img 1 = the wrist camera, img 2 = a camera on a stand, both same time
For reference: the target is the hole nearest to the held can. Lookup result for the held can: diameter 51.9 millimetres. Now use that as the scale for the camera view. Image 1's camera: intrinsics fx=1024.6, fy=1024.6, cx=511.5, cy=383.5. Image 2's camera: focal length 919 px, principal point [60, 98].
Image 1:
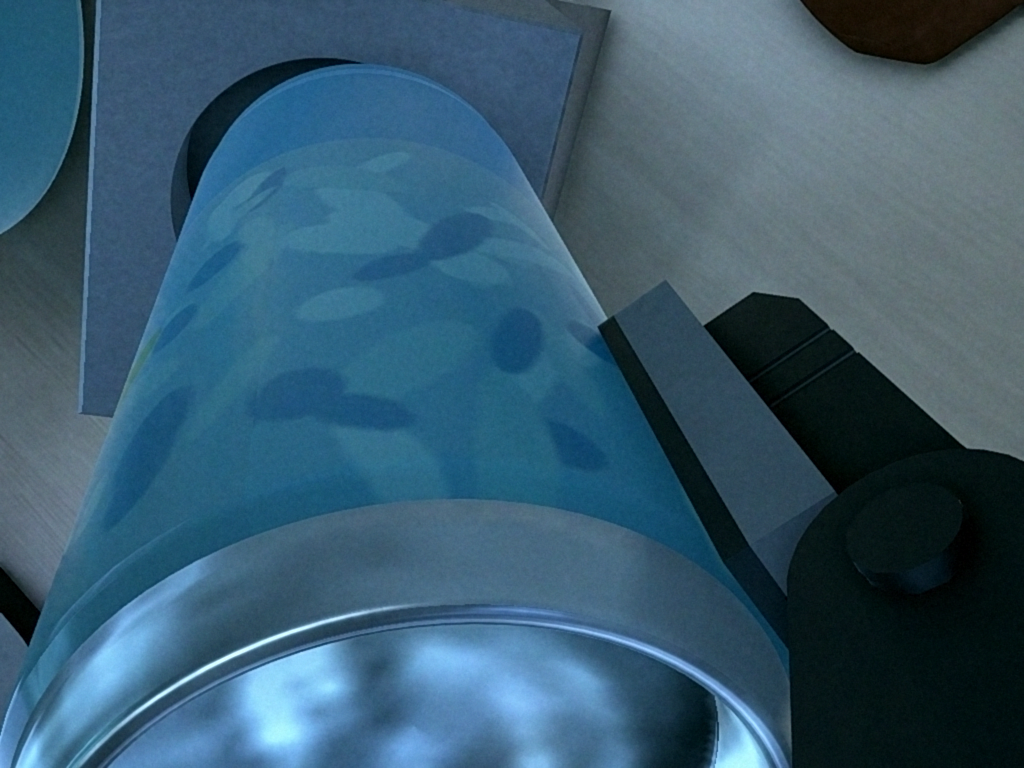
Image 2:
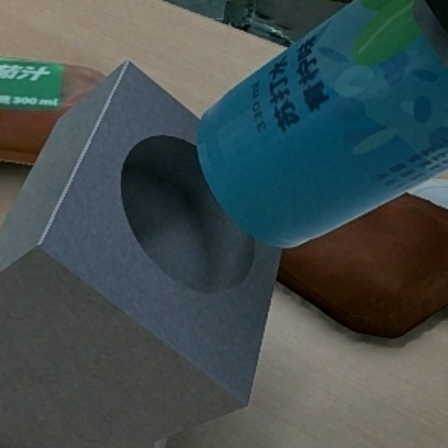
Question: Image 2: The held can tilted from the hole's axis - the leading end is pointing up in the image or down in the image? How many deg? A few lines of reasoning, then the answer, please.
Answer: Leading end at [258, 171]
50 mm back along its center line: [384, 94]
If it were straight, that would be at [383, 93]
The difference has a component of 1.6 px down in the image
At about 3.68 px/mm, that's 1.6 / 3.68 = 0.4 mm
Its back end leans asin(0.4 / 50) = 0° that way
=> 0 degrees
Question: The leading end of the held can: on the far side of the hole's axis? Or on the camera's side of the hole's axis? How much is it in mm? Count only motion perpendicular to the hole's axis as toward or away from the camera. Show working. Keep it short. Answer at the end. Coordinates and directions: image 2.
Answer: Image 2: leading end at [258, 171], hole at [190, 211]
Image 1: leading end at [366, 226], hole at [329, 215]
Let g be the gap along the axis, d the offset away from image 2's camera, and s the offset downward in image 2
s ≈ 0.9 mm
In image 2 it looks 24.7 mm out along the axis: 0.76 g + 0.65 d = 24.7
In image 1 it looks 1.5 mm out along the axis: 0.32 g - 0.78 d + 0.54 s = 1.5
Solving: g = 24.9 mm, d = 8.9 mm
=> Far side, 8.9 mm
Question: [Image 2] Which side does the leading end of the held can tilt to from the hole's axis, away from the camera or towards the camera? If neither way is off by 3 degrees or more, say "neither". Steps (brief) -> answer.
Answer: If it were straight, the held can would be seen about 54° from end-on
It's seen about 54° from end-on
Its back end leans 54 - 54 = 0°
=> neither
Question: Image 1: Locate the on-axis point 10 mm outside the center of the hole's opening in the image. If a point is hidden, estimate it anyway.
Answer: [329, 233]
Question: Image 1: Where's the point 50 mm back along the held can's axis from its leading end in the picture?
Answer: [380, 367]
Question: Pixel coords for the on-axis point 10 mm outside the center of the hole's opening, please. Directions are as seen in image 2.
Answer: [210, 198]
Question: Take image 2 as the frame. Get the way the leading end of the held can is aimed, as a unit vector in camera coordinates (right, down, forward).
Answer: [-0.55, 0.48, 0.68]
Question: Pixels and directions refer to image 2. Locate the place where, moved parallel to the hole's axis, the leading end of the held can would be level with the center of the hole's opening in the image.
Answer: [206, 204]
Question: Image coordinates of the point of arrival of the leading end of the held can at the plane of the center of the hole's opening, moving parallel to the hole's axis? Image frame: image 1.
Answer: [362, 180]
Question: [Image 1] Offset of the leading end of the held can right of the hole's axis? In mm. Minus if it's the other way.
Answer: 6.1
